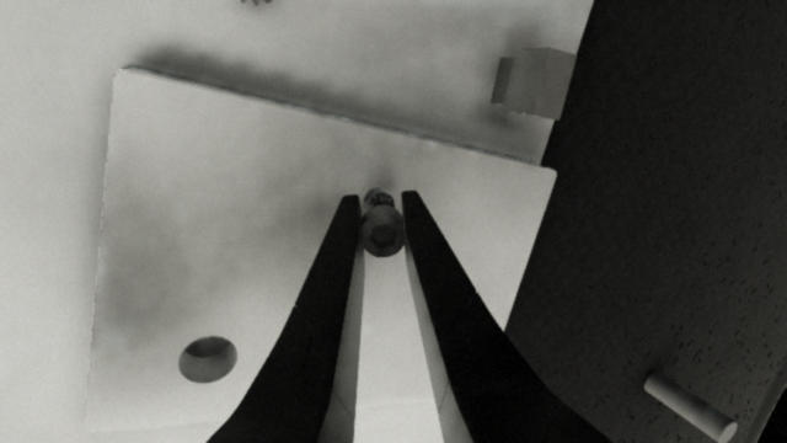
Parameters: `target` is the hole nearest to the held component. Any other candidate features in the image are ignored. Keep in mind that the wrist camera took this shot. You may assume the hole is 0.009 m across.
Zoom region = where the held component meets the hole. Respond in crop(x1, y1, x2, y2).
crop(340, 130, 480, 270)
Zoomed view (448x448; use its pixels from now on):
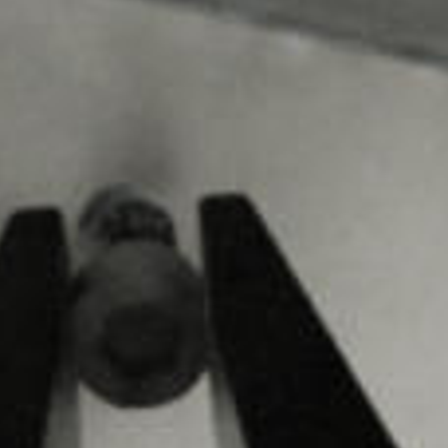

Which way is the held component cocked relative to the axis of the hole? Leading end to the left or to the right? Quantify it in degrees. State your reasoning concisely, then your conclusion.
Leading end at [136, 236]
20 mm back along its center line: [138, 306]
If it were straight, that would be at [224, 300]
The difference has a component of 79.5 px to the left
At about 10.48 px/mm, that's 79.5 / 10.48 = 7.6 mm
Its rear end leans asin(7.6 / 20) = 22° that way, so its leading end points to the right
=> 22 degrees right

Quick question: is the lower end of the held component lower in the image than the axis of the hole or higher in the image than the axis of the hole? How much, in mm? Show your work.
Leading end at [136, 236], hole at [120, 226]
Gap along the axis ≈ 3.5 mm
Pushed straight in, it lands at [123, 226]
Its miss has a component of 0.8 px toward the bottom of the picture
Scale that way ≈ 9.34 px/mm
Offset = 0.8 / 9.34 = 0.1 mm
=> 0.1 mm lower
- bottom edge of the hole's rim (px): [120, 268]
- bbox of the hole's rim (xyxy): [79, 183, 160, 268]
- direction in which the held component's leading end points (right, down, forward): [-0.03, -0.34, 0.94]
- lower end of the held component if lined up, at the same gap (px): [133, 236]
